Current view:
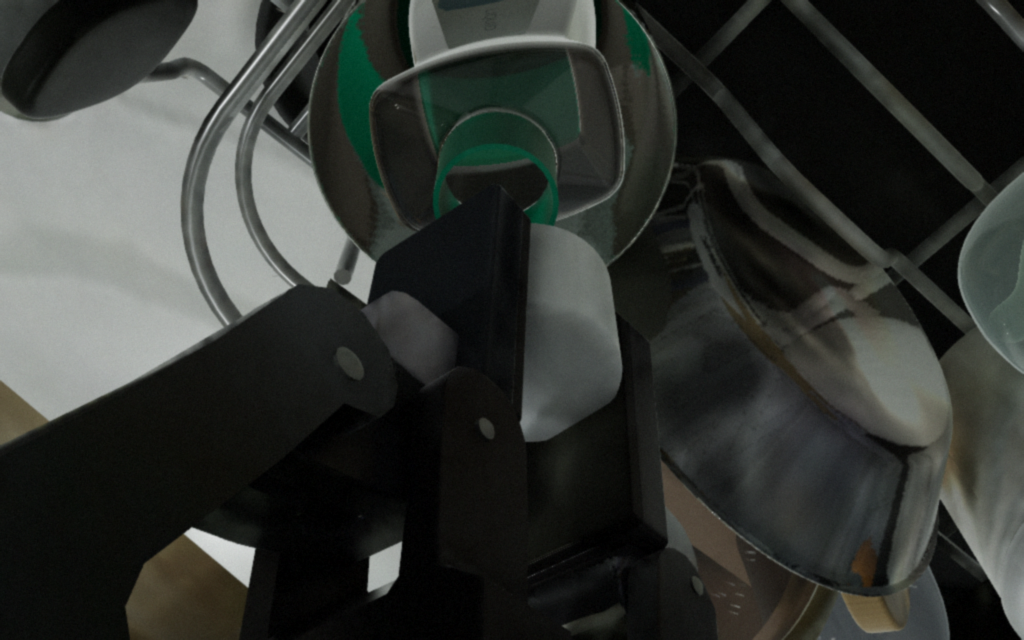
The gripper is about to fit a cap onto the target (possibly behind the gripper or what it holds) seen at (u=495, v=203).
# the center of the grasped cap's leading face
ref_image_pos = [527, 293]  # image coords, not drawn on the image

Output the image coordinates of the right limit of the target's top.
[559, 203]

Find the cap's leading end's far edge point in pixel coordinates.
[526, 358]

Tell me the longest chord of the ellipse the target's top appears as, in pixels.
126 px

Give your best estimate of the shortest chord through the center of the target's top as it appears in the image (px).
115 px

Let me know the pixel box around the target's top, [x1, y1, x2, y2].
[433, 144, 559, 260]

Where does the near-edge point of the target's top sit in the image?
[495, 143]

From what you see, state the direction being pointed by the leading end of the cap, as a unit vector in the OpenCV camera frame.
[-0.02, -0.61, 0.79]

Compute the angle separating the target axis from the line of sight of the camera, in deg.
23°

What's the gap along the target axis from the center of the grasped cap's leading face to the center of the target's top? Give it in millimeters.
27.5 mm

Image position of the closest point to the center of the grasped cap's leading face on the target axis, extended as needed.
[493, 282]

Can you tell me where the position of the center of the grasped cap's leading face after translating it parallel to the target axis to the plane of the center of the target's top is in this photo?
[524, 213]

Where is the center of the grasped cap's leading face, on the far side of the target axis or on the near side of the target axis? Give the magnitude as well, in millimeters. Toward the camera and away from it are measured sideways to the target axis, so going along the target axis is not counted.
Far side, 1.8 mm

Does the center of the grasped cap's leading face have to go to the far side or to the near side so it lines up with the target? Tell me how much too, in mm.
Near side, 1.8 mm

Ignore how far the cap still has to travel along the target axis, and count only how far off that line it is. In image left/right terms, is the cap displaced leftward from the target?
No

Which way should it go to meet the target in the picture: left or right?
Left

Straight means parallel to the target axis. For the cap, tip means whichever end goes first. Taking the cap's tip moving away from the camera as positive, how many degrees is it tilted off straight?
-8°

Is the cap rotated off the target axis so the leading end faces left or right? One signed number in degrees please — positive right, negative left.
-1

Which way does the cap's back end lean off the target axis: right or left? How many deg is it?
Right, 1°
